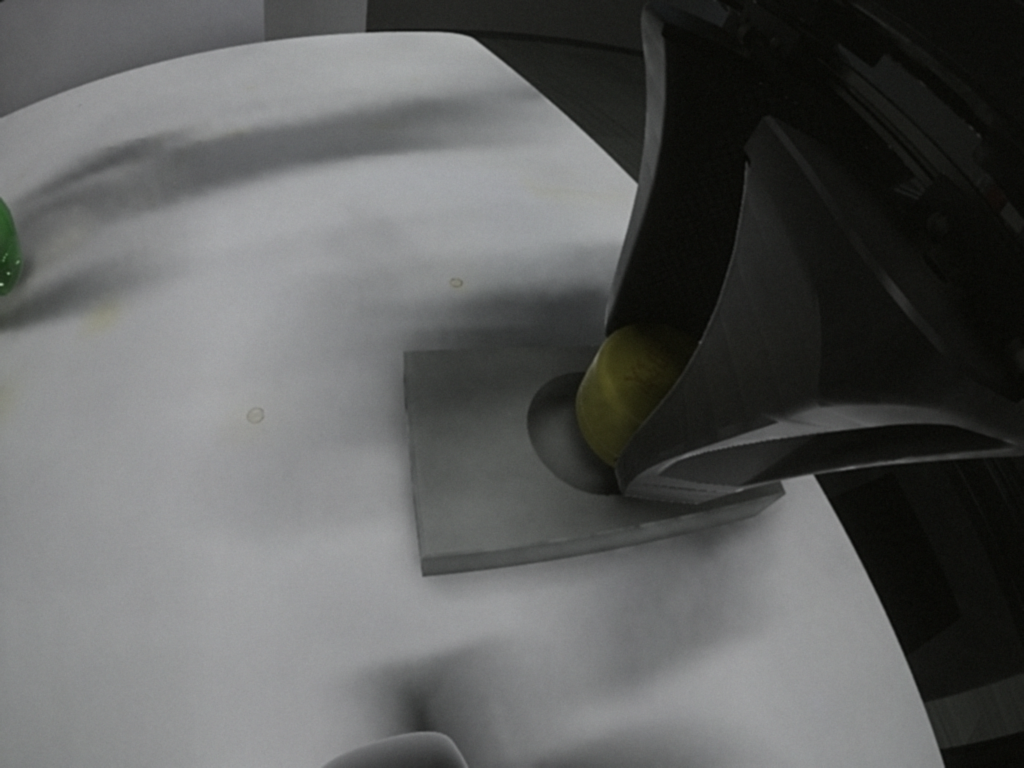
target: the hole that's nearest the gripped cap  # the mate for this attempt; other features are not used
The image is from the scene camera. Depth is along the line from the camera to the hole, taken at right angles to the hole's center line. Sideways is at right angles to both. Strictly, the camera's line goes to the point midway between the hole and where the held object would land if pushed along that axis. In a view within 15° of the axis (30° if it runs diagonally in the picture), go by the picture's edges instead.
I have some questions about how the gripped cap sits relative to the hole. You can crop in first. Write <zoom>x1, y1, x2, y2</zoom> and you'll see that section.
<zoom>430, 270, 800, 640</zoom>
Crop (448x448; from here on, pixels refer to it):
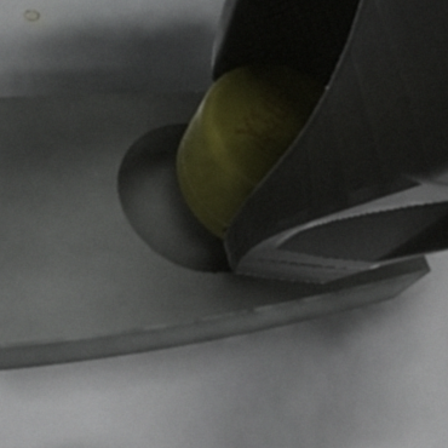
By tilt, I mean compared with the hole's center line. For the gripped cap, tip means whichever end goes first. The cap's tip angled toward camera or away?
away
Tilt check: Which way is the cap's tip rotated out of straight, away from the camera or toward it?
The tip is rotated 3.8° away from the camera.
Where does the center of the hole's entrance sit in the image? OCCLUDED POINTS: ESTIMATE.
[203, 192]
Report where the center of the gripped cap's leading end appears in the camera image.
[254, 177]
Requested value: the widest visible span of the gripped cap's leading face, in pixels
162 px
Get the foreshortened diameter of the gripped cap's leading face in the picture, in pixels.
129 px
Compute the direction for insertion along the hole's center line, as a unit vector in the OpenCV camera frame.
[-0.17, 0.60, 0.78]
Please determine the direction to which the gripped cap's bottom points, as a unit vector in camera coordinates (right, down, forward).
[-0.15, 0.55, 0.82]
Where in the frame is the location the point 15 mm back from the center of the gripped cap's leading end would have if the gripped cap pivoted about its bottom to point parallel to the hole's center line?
[287, 128]
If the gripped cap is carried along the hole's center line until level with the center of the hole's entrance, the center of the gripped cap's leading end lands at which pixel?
[241, 195]
